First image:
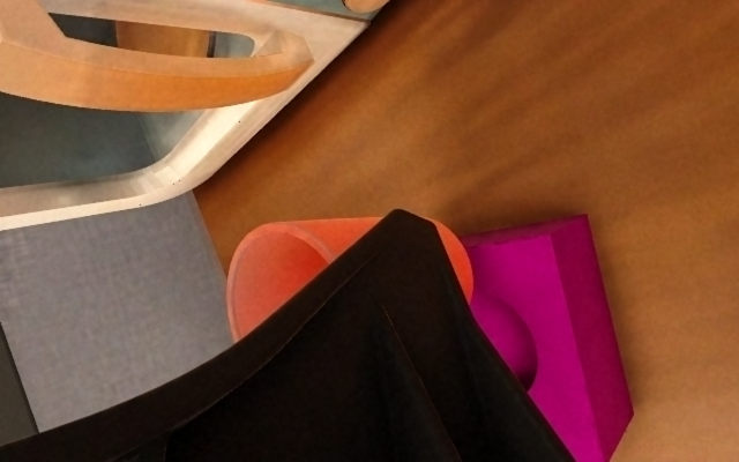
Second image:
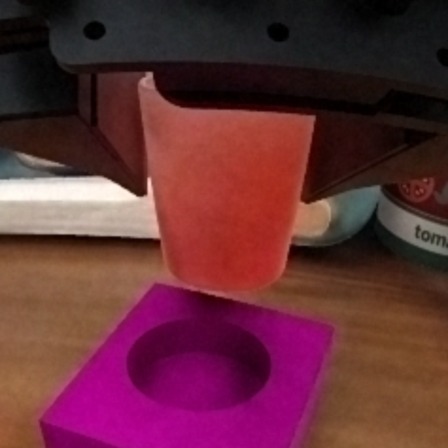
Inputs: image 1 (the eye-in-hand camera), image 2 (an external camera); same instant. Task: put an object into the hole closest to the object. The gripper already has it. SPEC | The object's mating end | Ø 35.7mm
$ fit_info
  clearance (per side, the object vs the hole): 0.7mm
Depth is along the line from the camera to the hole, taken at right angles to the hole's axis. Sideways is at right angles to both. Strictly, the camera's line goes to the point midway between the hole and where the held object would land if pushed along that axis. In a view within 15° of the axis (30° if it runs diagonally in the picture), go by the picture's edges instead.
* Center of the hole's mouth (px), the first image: (477, 347)
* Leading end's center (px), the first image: (425, 272)
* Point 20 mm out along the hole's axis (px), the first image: (443, 374)
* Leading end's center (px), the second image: (224, 266)
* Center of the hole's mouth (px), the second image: (198, 360)
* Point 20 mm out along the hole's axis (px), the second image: (199, 294)
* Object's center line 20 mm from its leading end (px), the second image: (226, 200)
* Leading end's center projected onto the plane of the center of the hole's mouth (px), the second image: (223, 303)
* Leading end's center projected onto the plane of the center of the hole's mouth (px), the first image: (447, 262)

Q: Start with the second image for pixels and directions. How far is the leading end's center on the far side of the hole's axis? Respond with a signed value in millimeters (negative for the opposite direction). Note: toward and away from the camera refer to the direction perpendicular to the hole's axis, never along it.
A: 26

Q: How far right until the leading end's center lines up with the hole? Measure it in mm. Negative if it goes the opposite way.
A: -6

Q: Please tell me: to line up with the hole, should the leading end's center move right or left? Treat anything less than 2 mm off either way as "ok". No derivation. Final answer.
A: Left

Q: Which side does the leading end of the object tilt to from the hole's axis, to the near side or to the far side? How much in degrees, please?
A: 2° to the near side
